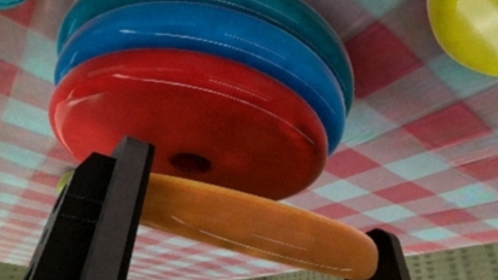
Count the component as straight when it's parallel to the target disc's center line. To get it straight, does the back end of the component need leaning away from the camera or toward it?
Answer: Toward the camera
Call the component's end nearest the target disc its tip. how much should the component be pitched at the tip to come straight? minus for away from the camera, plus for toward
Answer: -14°
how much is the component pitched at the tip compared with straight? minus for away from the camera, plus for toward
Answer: +14°
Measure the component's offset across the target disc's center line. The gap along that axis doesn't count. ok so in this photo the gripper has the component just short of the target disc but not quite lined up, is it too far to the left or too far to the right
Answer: too far to the right
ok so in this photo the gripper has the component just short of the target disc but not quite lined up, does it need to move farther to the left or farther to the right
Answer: farther to the left
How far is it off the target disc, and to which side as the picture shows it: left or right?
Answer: 21.2 mm to the right
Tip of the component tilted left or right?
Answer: Right
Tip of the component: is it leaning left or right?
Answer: Right.
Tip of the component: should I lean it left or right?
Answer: Left.
